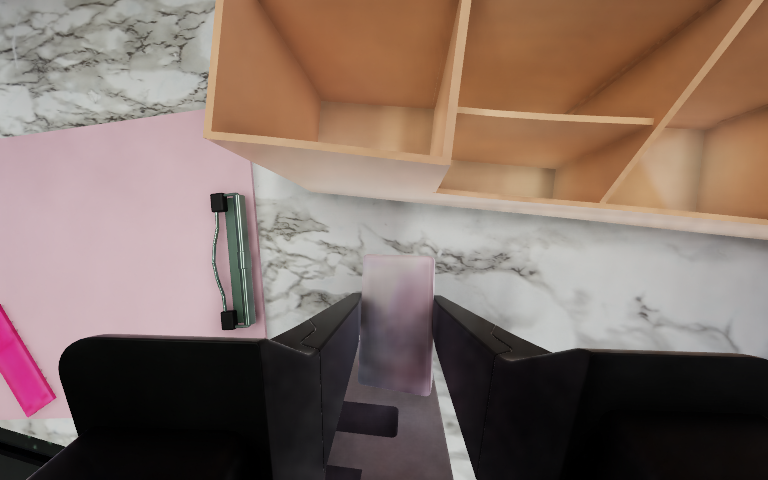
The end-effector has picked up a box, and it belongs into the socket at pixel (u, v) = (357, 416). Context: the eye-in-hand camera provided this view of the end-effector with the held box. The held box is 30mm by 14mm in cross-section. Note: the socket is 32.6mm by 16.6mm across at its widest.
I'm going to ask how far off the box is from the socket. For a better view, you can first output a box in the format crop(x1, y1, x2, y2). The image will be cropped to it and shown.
crop(270, 200, 540, 470)
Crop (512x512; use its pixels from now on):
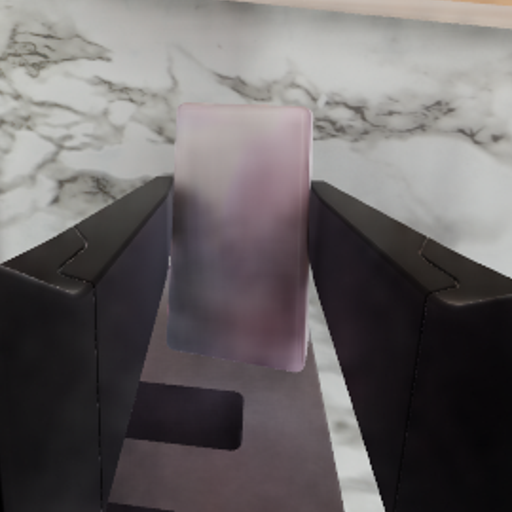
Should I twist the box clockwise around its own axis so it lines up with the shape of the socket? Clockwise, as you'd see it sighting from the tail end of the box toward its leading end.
No
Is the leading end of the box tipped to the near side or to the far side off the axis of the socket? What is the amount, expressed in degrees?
Near side, 6°
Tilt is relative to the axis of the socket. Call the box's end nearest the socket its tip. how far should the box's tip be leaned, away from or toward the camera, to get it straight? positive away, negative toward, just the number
+6°
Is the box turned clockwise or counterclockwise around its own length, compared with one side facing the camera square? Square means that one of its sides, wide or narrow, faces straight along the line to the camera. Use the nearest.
Clockwise
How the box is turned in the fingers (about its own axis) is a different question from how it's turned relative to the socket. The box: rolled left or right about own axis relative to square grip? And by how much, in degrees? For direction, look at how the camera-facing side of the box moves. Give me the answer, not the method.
Left, 15°
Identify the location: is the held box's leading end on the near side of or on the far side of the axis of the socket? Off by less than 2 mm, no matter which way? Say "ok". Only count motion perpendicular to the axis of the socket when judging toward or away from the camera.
Far side
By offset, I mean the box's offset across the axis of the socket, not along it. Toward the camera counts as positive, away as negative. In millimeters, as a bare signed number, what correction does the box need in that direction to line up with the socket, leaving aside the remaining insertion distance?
4
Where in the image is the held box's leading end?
x=237, y=348
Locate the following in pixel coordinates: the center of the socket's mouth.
x=166, y=411
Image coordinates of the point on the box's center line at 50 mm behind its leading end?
x=245, y=122
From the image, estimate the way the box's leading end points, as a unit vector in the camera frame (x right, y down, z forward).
[-0.04, 1.00, -0.08]
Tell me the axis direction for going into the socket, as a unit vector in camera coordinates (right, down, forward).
[-0.04, 1.00, 0.01]
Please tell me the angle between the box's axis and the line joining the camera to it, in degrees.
64°
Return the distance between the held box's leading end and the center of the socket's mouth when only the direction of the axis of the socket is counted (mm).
12 mm
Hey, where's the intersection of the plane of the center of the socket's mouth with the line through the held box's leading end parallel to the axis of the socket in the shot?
x=235, y=400
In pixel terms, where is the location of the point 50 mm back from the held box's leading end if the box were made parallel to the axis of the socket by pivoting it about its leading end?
x=247, y=123
